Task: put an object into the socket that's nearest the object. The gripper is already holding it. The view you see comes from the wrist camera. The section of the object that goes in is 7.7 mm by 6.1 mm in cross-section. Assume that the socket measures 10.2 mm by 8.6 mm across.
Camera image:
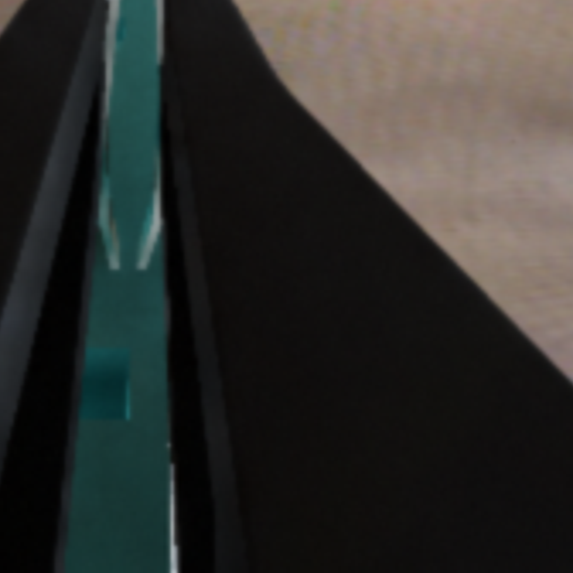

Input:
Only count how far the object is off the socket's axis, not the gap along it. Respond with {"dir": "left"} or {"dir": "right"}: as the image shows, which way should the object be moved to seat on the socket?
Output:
{"dir": "left"}

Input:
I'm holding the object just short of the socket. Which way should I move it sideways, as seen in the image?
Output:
Left.

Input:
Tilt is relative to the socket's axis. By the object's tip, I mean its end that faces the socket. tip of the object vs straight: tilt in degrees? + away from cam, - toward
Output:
-11°

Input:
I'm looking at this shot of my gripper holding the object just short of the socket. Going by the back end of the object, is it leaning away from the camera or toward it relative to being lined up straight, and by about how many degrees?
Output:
Away from the camera, 11°

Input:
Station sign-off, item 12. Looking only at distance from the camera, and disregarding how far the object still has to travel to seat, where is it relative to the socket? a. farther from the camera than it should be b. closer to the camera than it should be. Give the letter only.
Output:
a

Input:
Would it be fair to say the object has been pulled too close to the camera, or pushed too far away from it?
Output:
pushed

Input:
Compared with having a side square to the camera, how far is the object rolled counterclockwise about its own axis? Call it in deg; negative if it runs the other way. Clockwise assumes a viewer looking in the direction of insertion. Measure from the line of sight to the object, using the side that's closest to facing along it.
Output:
+1

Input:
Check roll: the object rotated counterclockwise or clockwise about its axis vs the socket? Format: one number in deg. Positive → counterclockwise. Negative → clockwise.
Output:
0
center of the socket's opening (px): [91, 382]
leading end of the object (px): [128, 258]
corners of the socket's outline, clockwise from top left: [55, 346], [130, 346], [129, 419], [50, 419]
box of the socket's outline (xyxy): [50, 346, 130, 419]
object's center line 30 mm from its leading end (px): [134, 65]
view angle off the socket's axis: 21 degrees
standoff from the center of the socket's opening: 29.2 mm
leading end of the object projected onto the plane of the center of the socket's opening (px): [123, 367]
